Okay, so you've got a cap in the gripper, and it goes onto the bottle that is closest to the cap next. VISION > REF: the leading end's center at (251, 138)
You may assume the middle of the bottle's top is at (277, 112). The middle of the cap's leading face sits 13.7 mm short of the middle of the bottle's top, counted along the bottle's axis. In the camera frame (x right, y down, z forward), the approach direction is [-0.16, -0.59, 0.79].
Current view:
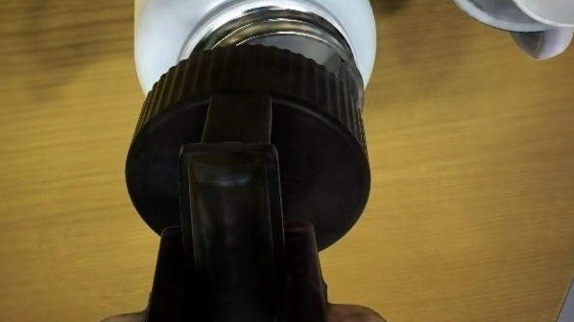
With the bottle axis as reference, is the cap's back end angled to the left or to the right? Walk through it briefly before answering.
Leading end at (251, 138)
50 mm back along its center line: (242, 271)
If it were straight, that would be at (280, 258)
The difference has a component of 41.2 px to the left
At about 4.15 px/mm, that's 41.2 / 4.15 = 9.9 mm
Its back end leans asin(9.9 / 50) = 11° that way, so its leading end points to the right
Answer: left
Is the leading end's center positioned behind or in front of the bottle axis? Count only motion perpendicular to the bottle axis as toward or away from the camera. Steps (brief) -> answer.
Leading end at (251, 138), bottle at (277, 112)
Gap along the axis ≈ 13.7 mm
Pushed straight on, it lands at (245, 114)
Its miss has a component of 7.4 px toward the viewer
Scale that way ≈ 2.55 px/mm
Offset = 7.4 / 2.55 = 2.9 mm
Answer: in front
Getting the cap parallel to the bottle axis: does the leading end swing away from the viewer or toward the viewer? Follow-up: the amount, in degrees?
away, 2 degrees
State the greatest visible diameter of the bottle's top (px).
180 px
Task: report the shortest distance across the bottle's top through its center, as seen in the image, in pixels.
148 px
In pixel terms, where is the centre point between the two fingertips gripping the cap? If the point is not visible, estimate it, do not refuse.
(238, 254)
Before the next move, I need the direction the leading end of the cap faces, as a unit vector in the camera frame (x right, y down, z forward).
[0.02, -0.66, 0.75]
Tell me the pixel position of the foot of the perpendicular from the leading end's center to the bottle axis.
(285, 136)
